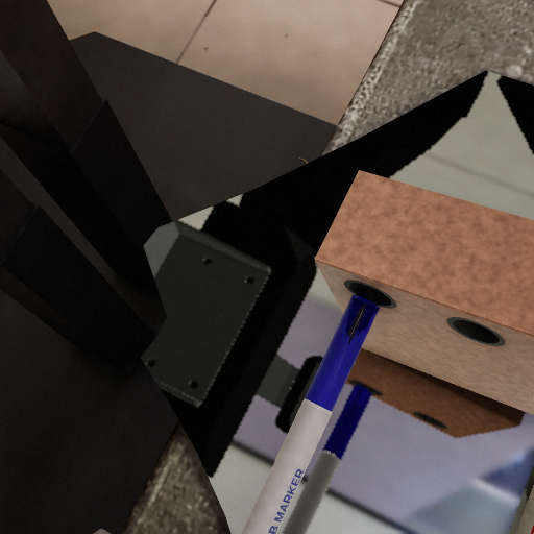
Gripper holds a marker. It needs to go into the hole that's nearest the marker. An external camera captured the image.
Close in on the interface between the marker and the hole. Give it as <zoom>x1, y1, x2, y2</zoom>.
<zoom>270, 250, 410, 390</zoom>
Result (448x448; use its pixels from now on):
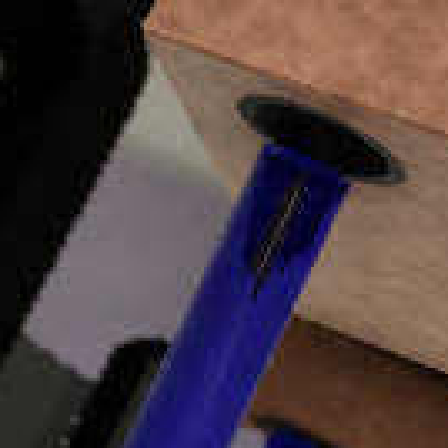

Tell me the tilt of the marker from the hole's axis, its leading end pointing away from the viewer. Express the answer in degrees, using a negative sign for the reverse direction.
-8
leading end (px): x=307, y=163
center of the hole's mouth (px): x=320, y=140
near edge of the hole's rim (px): x=330, y=120
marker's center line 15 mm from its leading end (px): x=248, y=292
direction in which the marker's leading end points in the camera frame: [0.43, -0.89, 0.12]
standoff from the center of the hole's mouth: 2.2 mm
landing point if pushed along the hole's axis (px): x=316, y=145
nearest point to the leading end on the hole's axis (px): x=312, y=158
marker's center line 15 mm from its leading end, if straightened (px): x=248, y=289
